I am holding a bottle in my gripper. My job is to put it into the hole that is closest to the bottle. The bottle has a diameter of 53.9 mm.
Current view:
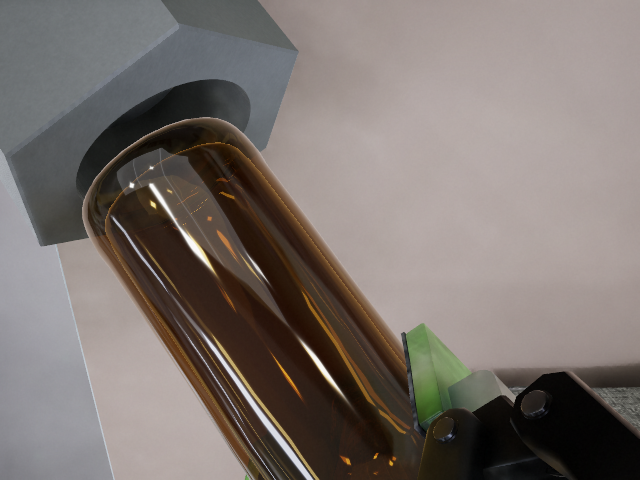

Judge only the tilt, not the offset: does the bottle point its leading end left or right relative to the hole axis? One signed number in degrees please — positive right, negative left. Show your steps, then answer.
Leading end at [159, 171]
50 mm back along its center line: [257, 307]
If it were straight, that would be at [254, 308]
The difference has a component of 2.7 px right
At about 3.64 px/mm, that's 2.7 / 3.64 = 0.7 mm
Its back end leans asin(0.7 / 50) = 1° that way, so its leading end points left
Final answer: -1
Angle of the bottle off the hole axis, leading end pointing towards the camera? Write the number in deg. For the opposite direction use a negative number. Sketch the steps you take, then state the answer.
Leading end at [159, 171]
50 mm back along its center line: [257, 307]
If it were straight, that would be at [254, 308]
The difference has a component of 1.2 px away from the camera
At about 0.61 px/mm, that's 1.2 / 0.61 = 2.0 mm
Its back end leans asin(2.0 / 50) = 2° that way, so its leading end points towards the camera
Final answer: +2
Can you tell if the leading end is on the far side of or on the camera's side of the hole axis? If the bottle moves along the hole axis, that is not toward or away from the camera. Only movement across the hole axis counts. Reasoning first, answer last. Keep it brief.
Leading end at [159, 171], hole at [170, 151]
Gap along the axis ≈ 2.4 mm
Pushed straight in, it lands at [155, 164]
Its miss has a component of 3.9 px away from the camera
Scale that way ≈ 1.66 px/mm
Offset = 3.9 / 1.66 = 2.3 mm
Final answer: far side
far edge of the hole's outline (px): [191, 185]
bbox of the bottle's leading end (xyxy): [80, 113, 228, 221]
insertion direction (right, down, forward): [-0.58, -0.79, 0.20]
